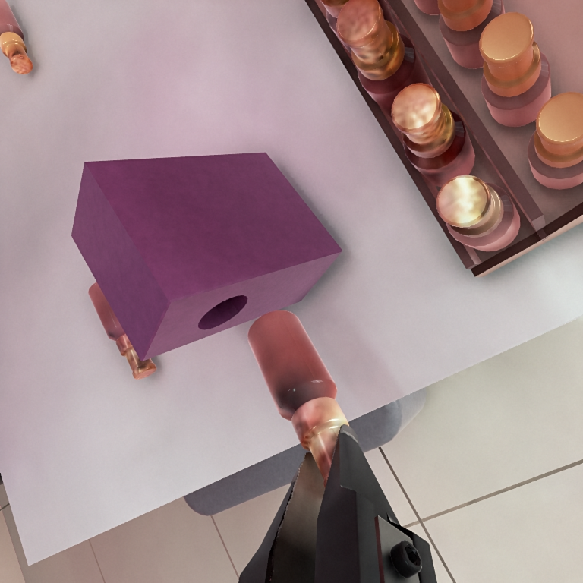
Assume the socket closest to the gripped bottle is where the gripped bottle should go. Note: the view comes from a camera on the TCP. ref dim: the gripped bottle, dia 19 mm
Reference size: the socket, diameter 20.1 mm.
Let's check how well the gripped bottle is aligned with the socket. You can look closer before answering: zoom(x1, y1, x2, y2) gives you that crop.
zoom(90, 190, 390, 490)
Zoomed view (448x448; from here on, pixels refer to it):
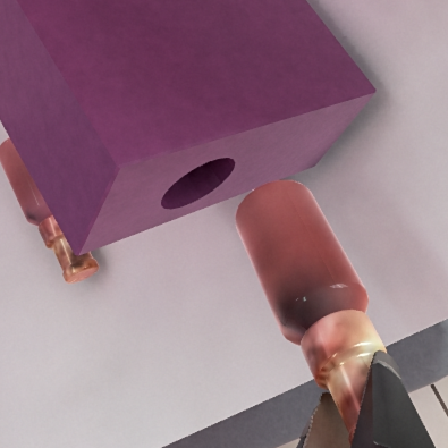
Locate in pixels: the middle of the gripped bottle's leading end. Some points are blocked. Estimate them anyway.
(271, 206)
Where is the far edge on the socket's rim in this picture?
(207, 194)
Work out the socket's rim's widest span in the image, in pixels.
85
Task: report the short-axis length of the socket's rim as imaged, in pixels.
28
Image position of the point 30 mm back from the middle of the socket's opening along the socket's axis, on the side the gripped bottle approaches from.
(267, 289)
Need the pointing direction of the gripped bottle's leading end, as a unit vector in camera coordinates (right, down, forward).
[-0.36, -0.63, 0.68]
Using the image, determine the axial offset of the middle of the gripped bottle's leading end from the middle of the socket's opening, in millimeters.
15.1
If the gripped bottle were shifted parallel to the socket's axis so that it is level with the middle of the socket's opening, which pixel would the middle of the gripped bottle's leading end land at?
(237, 155)
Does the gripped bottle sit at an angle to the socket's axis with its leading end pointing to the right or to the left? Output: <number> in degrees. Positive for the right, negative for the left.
+7
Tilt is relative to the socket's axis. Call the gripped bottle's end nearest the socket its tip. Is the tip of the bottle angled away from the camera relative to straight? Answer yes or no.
yes
